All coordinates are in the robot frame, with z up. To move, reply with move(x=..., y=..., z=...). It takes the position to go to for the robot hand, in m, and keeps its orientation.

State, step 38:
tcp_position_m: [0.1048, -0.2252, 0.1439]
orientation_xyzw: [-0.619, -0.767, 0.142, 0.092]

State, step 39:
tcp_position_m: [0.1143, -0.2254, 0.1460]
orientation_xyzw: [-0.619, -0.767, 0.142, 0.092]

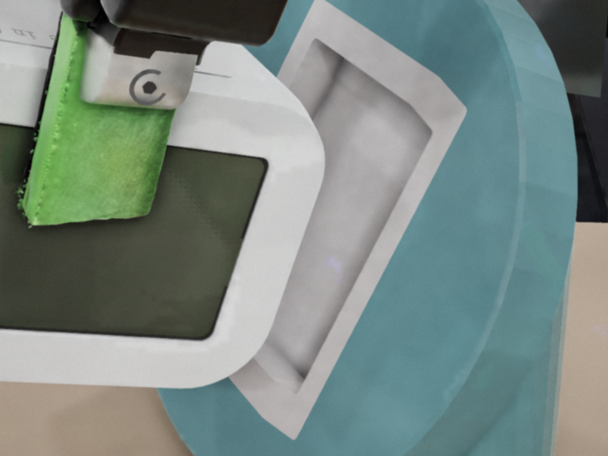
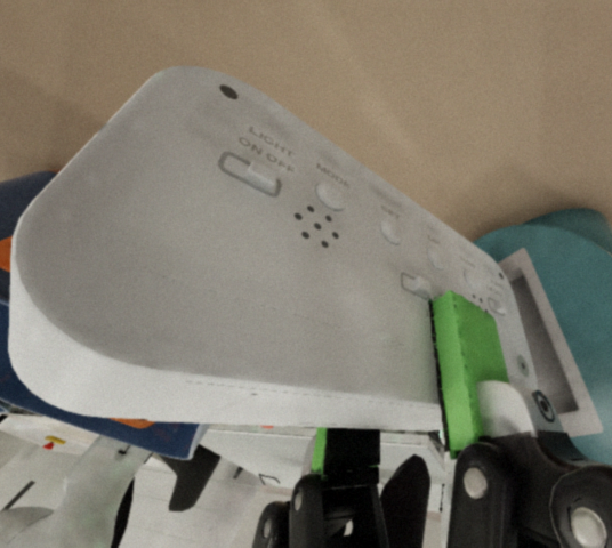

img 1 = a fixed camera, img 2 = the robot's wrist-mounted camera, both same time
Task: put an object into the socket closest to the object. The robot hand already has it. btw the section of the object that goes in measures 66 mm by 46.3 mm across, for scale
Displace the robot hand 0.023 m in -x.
move(x=0.0913, y=-0.2254, z=0.1460)
